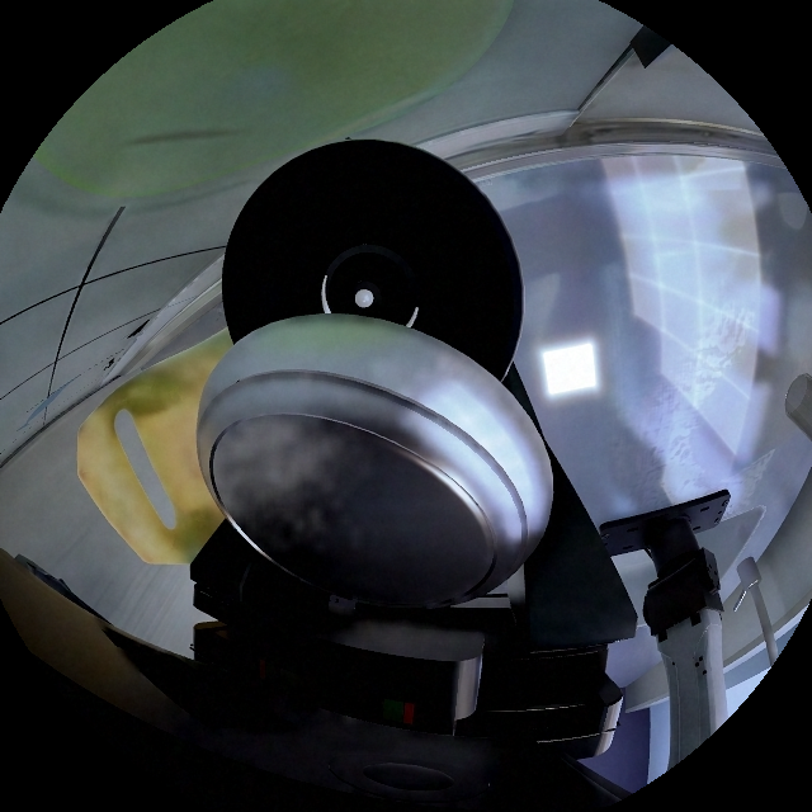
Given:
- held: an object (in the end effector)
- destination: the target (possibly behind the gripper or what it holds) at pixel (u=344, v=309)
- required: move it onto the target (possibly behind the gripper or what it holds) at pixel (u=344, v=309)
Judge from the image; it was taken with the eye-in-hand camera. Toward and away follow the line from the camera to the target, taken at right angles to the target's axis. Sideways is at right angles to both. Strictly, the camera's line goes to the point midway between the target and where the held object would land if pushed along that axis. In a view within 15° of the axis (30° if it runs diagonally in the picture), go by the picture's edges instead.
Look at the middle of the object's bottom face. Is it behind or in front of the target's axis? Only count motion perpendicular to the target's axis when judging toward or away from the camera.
behind
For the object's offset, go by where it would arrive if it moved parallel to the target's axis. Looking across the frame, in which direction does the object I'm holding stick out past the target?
To the right.
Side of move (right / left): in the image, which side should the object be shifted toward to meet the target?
Left
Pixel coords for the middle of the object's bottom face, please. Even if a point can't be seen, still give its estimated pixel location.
(356, 500)
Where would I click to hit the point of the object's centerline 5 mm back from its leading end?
(346, 522)
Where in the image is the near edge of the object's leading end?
(496, 375)
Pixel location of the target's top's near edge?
(454, 163)
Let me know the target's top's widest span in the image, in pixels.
318 px
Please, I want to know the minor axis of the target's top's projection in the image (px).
298 px
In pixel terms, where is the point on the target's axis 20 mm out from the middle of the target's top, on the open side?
(279, 349)
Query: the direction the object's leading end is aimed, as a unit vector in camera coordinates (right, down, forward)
[0.20, -0.51, 0.84]
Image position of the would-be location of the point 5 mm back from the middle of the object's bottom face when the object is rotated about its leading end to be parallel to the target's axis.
(345, 522)
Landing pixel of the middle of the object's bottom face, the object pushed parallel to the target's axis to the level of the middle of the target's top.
(385, 439)
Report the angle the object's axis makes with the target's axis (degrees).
2°
